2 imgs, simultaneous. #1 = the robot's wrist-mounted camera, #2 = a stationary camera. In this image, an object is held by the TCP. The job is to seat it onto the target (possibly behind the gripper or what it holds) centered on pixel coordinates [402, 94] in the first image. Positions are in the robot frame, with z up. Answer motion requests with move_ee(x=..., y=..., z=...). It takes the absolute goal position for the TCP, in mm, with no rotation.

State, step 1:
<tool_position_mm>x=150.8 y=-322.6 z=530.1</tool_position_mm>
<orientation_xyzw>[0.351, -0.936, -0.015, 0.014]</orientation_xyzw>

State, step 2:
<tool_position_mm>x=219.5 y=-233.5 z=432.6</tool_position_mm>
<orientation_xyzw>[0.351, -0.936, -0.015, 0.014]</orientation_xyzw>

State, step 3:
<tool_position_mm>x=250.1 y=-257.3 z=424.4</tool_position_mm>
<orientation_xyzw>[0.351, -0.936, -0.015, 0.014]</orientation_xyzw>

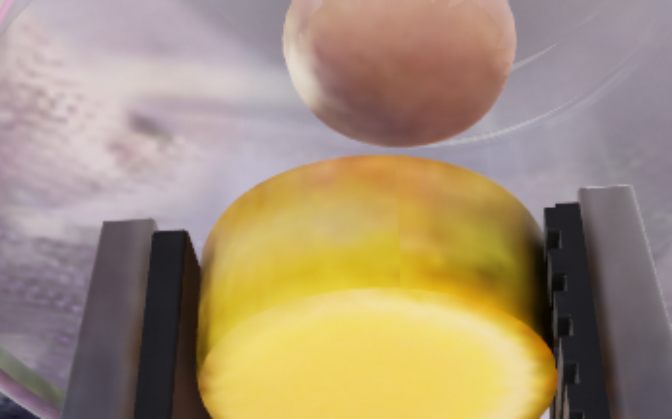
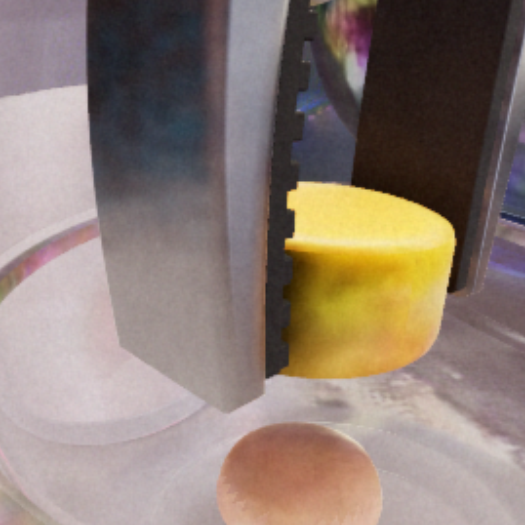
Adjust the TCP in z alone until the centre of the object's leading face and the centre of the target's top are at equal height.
move_ee(x=250.1, y=-257.3, z=405.2)
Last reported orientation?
[0.351, -0.936, -0.015, 0.014]
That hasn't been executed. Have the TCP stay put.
move_ee(x=250.1, y=-257.3, z=424.4)
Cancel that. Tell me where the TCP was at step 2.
x=219.5 y=-233.5 z=432.6
